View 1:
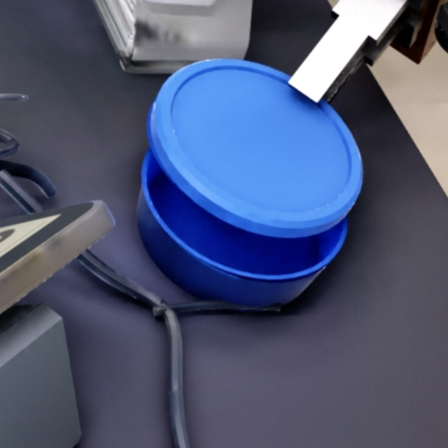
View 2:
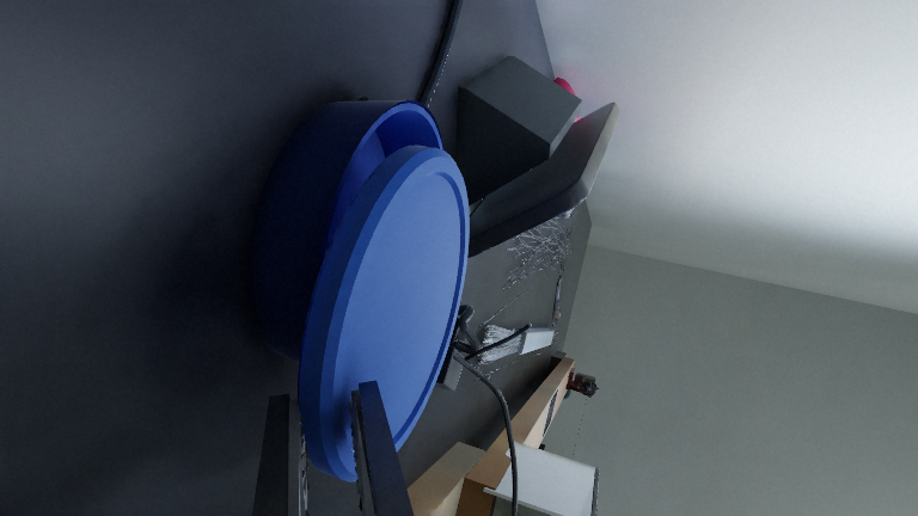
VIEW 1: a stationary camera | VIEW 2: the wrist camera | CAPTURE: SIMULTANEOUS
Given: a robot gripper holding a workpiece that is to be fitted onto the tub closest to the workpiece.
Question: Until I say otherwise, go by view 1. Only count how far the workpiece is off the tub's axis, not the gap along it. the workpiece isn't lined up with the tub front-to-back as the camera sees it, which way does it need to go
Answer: forward, toward the camera
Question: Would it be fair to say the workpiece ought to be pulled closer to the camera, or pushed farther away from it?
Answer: pulled
